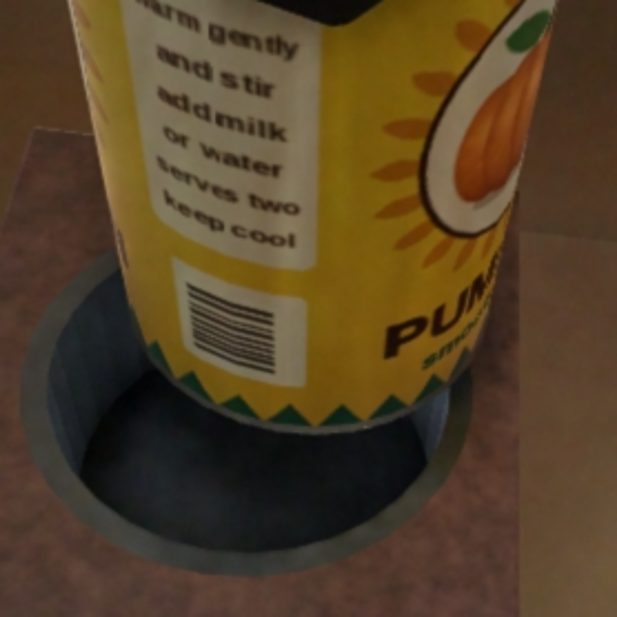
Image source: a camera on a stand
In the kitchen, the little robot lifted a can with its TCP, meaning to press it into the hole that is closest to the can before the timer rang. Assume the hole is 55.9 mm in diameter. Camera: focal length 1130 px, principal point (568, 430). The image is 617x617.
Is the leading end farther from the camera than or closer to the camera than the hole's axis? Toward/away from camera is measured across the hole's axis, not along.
Farther
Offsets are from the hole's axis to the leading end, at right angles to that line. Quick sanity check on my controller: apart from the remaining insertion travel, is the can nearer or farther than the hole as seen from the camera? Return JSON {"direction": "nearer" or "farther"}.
{"direction": "farther"}
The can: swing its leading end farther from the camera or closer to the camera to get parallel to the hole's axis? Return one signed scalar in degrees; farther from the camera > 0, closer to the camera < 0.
-0.1
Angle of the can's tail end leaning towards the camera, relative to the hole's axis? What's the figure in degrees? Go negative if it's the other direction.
0.1
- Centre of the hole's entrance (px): (256, 377)
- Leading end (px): (314, 285)
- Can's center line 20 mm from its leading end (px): (315, 194)
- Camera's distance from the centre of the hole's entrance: 17.0 cm
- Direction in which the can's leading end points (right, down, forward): [-0.20, 0.52, 0.83]
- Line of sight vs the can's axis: 38.8°
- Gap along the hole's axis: 1 mm
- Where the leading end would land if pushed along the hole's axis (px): (314, 289)
